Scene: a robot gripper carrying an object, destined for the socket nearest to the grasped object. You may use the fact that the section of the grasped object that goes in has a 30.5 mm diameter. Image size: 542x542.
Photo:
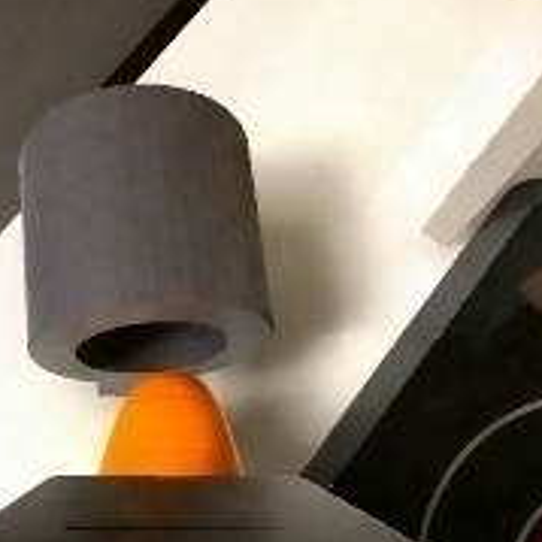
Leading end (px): (171, 373)
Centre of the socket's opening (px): (152, 350)
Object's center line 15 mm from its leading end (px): (170, 442)
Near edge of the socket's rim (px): (148, 322)
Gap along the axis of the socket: 4.9 mm
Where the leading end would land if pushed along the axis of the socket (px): (169, 351)
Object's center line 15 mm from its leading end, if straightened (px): (178, 442)

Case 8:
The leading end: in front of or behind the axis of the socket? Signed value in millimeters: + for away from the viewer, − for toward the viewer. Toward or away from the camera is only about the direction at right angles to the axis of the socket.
+1.9

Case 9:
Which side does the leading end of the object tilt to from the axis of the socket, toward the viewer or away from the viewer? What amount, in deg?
0°

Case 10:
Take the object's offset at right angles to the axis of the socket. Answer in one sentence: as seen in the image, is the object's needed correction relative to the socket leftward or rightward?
Its needed correction is leftward.

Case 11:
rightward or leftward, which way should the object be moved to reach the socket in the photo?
leftward

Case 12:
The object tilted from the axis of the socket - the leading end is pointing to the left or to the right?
Right
